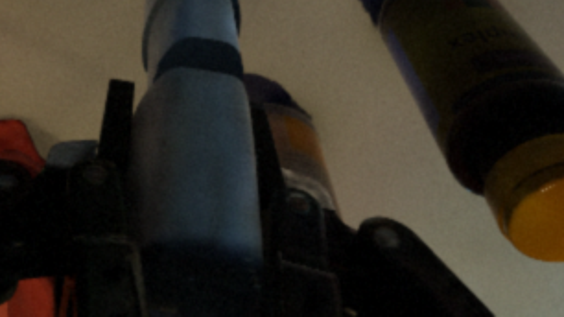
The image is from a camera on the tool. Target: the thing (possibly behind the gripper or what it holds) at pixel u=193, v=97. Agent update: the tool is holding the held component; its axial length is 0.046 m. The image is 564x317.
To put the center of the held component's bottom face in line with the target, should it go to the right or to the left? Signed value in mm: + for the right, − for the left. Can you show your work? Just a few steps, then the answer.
Leading end at [187, 131], target at [193, 97]
Gap along the axis ≈ 11.5 mm
Pushed straight on, it lands at [186, 101]
Its miss has a component of 7.4 px to the left
Scale that way ≈ 3.59 px/mm
Offset = 7.4 / 3.59 = 2.1 mm
Final answer: 2.1

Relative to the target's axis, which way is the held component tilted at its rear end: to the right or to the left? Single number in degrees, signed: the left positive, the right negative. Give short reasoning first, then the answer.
Leading end at [187, 131]
30 mm back along its center line: [186, 240]
If it were straight, that would be at [192, 232]
The difference has a component of 6.2 px to the left
At about 4.55 px/mm, that's 6.2 / 4.55 = 1.4 mm
Its rear end leans asin(1.4 / 30) = 3° that way, so its leading end points to the right
Final answer: 3

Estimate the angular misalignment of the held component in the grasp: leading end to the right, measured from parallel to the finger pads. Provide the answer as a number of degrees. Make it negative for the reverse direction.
0

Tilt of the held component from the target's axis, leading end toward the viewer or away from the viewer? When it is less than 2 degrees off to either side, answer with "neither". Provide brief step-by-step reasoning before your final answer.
Leading end at [187, 131]
30 mm back along its center line: [186, 240]
If it were straight, that would be at [192, 232]
The difference has a component of 8.0 px away from the viewer
At about 3.12 px/mm, that's 8.0 / 3.12 = 2.6 mm
Its rear end leans asin(2.6 / 30) = 5° that way, so its leading end points toward the viewer
Final answer: toward
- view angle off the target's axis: 41 degrees
